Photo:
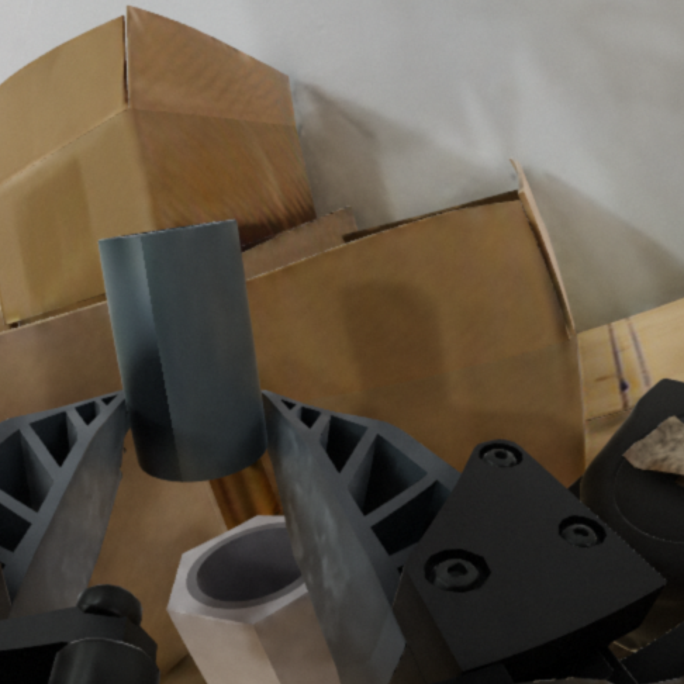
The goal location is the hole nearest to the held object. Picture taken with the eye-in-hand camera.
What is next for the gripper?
Swing the held object's top 9.9 degrees left and 5.9 degrees farther from the camera, pivoting on its leading end. Move the held object 1.8 mm right and 4.0 mm farther from the camera. Then guide it straight in.
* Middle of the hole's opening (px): (255, 562)
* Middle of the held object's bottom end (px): (202, 450)
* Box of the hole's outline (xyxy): [196, 527, 316, 601]
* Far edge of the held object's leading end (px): (195, 427)
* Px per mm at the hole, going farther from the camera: 2.1
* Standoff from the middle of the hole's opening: 35.0 mm
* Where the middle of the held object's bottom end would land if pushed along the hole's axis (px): (251, 572)
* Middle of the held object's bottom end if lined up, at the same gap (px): (208, 442)
